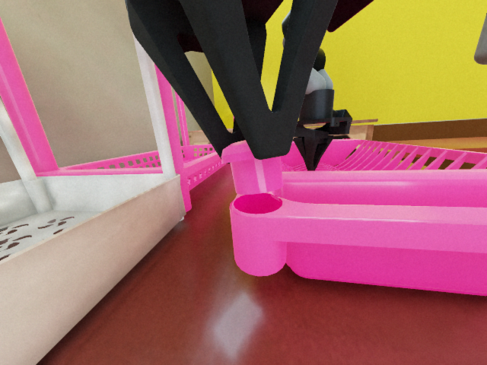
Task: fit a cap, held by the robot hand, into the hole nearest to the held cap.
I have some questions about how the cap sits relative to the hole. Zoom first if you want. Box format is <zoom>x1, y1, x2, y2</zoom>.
<zoom>220, 140, 320, 240</zoom>
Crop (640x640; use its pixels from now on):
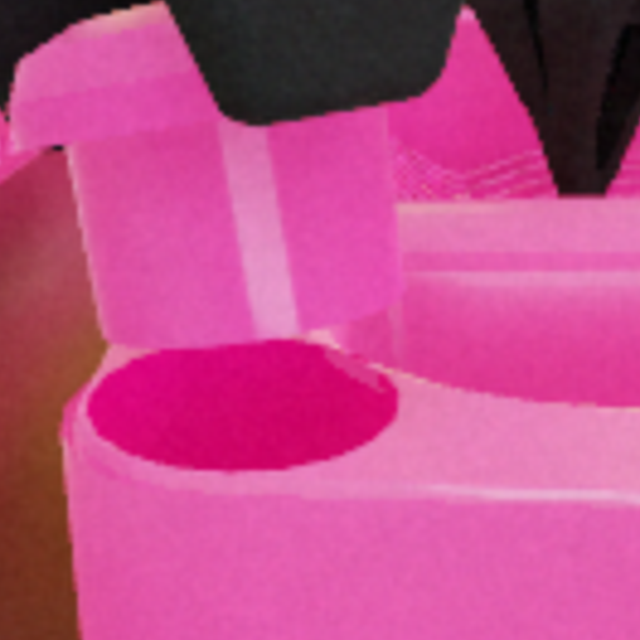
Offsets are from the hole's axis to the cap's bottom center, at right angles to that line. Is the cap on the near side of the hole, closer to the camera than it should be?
Yes
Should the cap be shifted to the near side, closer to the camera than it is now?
No
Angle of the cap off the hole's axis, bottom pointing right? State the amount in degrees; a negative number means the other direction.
7
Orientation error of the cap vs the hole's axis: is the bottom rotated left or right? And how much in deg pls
Right, 7°
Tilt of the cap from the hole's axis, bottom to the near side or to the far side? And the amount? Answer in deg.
Near side, 9°
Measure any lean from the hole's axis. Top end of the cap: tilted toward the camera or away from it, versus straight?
Away
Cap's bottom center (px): [251, 309]
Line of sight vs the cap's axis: 79°
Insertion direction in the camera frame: [0.06, 0.95, 0.29]
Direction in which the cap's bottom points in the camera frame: [0.16, 0.98, 0.14]
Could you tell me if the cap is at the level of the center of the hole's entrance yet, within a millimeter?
No
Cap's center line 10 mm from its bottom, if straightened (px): [247, 174]
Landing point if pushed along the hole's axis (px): [254, 407]
